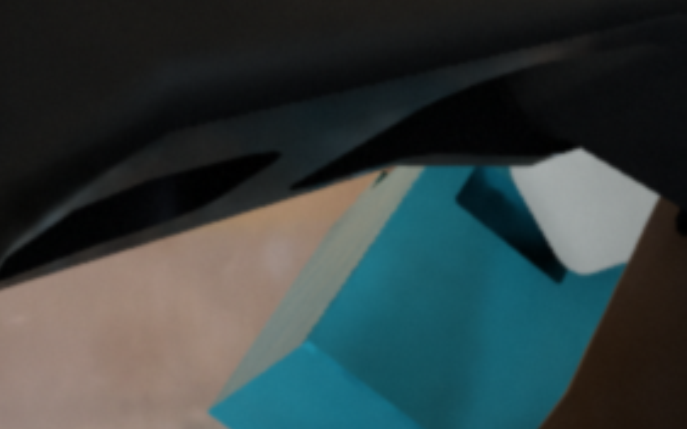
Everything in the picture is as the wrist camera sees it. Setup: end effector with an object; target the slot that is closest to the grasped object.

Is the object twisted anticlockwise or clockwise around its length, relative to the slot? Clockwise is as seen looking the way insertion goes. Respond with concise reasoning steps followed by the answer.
Across its leading end, its midline runs from (519, 152) to (579, 258)
Matched to the slot, that would run from (507, 166) to (590, 242)
So it's rolled about 19° clockwise
Answer: Clockwise
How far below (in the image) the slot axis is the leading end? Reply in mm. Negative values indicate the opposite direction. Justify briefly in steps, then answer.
Leading end at (549, 204), slot at (519, 220)
Gap along the axis ≈ 9.8 mm
Pushed straight in, it lands at (521, 223)
Its miss has a component of 3.0 px toward the bottom of the picture
Scale that way ≈ 5.96 px/mm
Offset = 3.0 / 5.96 = 0.5 mm
Answer: 0.5
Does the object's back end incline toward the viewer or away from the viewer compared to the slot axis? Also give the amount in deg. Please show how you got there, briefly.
If it were straight, the object would be seen about 34° from end-on
It's seen about 36° from end-on
Its back end leans 36 - 34 = 2° away from the viewer, so its leading end points toward the viewer
Answer: Away, 2°
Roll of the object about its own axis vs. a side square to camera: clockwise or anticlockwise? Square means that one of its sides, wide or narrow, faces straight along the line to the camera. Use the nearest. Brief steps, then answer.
Across its leading end, its midline runs from (519, 152) to (579, 258)
Square to the camera, that would run from (532, 145) to (566, 267)
So it's rolled about 18° anticlockwise
Answer: Anticlockwise
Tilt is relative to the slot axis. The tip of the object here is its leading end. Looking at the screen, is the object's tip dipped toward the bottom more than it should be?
No
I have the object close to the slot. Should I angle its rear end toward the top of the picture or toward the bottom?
Top
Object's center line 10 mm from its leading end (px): (584, 190)
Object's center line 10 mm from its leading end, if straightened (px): (579, 184)
